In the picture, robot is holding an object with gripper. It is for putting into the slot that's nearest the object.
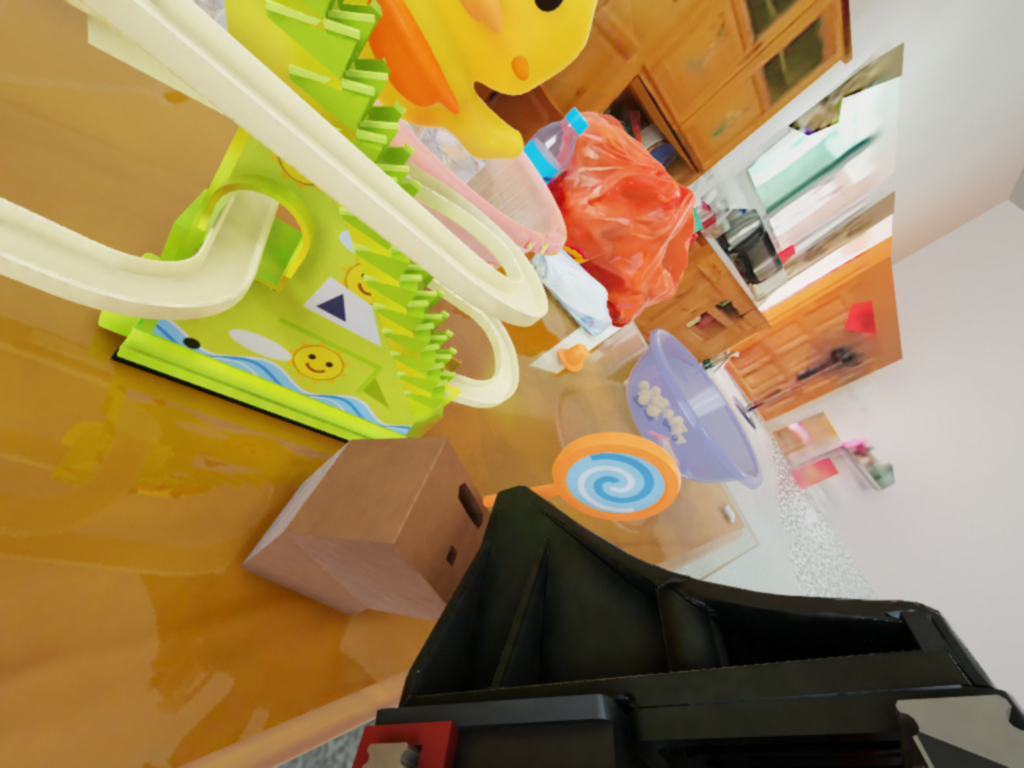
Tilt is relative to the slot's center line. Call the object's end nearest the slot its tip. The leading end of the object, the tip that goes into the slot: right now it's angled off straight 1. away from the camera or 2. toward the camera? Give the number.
1
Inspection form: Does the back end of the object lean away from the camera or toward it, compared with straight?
The back end leans 7° toward the camera.
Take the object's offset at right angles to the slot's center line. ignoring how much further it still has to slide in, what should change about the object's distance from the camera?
make it closer
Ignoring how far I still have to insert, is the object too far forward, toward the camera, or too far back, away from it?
It's too far back.
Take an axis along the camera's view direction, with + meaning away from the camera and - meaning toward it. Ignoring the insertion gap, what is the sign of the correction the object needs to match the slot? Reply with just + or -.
-
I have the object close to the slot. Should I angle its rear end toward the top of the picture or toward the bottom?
Bottom
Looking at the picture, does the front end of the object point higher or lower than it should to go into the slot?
lower
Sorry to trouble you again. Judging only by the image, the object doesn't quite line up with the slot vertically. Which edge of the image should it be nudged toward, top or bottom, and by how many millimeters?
Bottom, 1.7 mm
